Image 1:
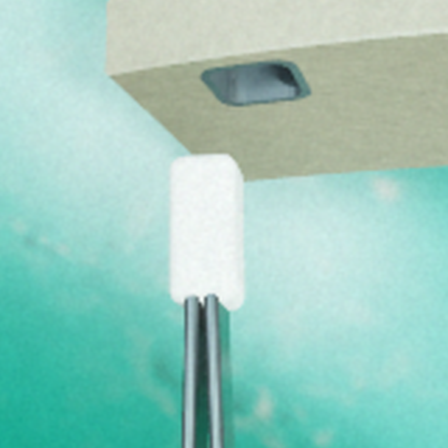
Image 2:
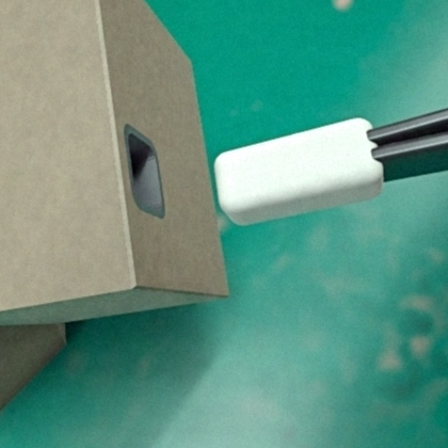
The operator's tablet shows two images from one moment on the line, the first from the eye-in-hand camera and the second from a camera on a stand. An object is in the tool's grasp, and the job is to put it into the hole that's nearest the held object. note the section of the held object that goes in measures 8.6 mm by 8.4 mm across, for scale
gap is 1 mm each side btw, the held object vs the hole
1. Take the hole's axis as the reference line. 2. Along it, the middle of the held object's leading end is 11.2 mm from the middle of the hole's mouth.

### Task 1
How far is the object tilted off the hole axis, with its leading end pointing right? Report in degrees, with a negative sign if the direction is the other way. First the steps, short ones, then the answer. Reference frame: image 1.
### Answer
Leading end at x=206, y=162
30 mm back along its center line: x=208, y=396
If it were straight, that would be at x=207, y=395
The difference has a component of 1.0 px right
At about 8.18 px/mm, that's 1.0 / 8.18 = 0.1 mm
Its rear end leans asin(0.1 / 30) = 0° that way
Answer: 0
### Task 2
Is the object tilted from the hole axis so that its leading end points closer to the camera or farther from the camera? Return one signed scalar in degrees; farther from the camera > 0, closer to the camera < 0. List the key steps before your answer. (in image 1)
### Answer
If it were straight, the object would be seen about 70° from end-on
It's seen about 71° from end-on
Its rear end leans 71 - 70 = 1° farther from the camera, so its leading end points closer to the camera
Answer: -1
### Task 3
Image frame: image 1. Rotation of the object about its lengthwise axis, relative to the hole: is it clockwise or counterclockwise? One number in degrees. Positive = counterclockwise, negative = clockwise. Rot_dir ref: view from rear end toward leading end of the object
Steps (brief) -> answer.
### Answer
Across its leading end, its midline runs from x=175, y=164 to x=239, y=160
Matched to the hole, that would run from x=176, y=165 to x=238, y=158
So it's rolled about 8° clockwise
Answer: -8
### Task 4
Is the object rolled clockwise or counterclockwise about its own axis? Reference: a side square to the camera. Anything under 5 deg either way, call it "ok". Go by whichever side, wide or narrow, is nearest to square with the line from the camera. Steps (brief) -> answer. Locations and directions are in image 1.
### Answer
Across its leading end, its midline runs from x=175, y=164 to x=239, y=160
Square to the camera, that would run from x=174, y=162 to x=239, y=162
So it's rolled about 11° counterclockwise
Answer: Counterclockwise
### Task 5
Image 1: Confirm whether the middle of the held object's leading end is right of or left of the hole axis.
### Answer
Left
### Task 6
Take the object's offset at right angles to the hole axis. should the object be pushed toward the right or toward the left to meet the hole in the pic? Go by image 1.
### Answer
toward the right
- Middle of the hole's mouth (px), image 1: x=256, y=84
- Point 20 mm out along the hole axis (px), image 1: x=258, y=228
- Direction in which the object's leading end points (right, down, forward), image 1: [-0.01, -1.00, 0.02]
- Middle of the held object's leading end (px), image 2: x=222, y=192
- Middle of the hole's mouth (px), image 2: x=145, y=172
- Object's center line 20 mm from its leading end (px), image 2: x=387, y=154
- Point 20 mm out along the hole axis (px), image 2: x=284, y=136
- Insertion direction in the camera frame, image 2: [-0.89, 0.19, 0.42]
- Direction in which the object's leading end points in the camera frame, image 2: [-0.89, 0.19, 0.41]
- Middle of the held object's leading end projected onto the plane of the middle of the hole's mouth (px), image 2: x=145, y=210
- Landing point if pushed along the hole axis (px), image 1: x=206, y=83
